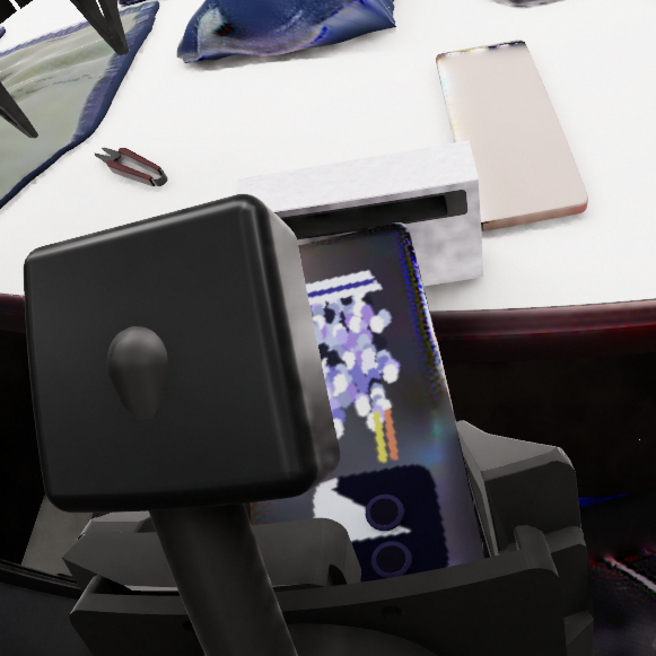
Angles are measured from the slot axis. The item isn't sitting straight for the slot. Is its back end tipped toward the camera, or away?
Toward
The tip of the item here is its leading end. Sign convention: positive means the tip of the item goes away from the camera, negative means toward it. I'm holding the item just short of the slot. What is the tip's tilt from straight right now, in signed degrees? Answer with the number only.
4.2
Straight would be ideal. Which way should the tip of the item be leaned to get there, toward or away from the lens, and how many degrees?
Toward the lens, 4.2°
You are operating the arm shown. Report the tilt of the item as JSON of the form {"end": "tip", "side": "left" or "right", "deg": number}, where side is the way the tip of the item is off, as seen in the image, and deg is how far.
{"end": "tip", "side": "left", "deg": 5.5}
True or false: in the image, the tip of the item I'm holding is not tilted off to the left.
False
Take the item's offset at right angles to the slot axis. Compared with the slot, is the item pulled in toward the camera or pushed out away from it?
Pushed out
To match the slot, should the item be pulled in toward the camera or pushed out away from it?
Pulled in
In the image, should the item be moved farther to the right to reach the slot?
Yes
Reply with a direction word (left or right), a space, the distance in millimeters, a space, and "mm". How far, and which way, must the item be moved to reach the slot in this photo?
right 14 mm
